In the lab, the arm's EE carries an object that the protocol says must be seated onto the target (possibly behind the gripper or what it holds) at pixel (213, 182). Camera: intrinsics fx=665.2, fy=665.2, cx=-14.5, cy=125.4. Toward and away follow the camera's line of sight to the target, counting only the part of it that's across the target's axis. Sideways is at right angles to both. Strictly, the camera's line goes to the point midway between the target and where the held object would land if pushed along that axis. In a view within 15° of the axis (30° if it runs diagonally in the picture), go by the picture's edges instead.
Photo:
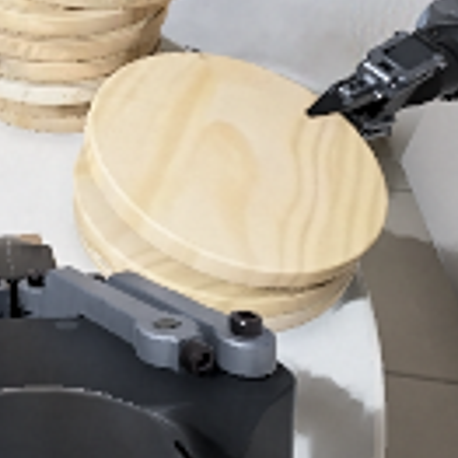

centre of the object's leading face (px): [225, 163]
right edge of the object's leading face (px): [373, 219]
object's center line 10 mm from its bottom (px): [230, 153]
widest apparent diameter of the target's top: 300 px
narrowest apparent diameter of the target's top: 192 px
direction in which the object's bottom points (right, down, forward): [-0.11, 0.70, 0.70]
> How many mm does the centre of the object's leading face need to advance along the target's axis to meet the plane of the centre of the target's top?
Unclear at this size: probably 0 to 48 mm. A closer look would settle it.
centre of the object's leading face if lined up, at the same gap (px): [219, 163]
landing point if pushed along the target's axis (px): [220, 182]
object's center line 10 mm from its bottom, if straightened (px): [228, 152]
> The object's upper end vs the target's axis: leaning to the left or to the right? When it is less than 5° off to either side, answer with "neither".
right
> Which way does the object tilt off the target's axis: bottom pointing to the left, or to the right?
left
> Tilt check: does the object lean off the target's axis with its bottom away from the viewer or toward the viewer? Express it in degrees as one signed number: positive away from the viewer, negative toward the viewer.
1.5
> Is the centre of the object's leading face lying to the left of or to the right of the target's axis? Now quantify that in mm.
Can't tell exactly from this view: probably between 2.0 mm right and 12.0 mm right. A closer look or another angle would help.
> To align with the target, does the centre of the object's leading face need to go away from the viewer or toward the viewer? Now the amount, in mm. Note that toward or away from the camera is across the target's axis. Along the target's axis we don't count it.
Unclear from this view: somewhere between 8.0 mm toward and 8.0 mm away. I'd look again from closer, or from another side.
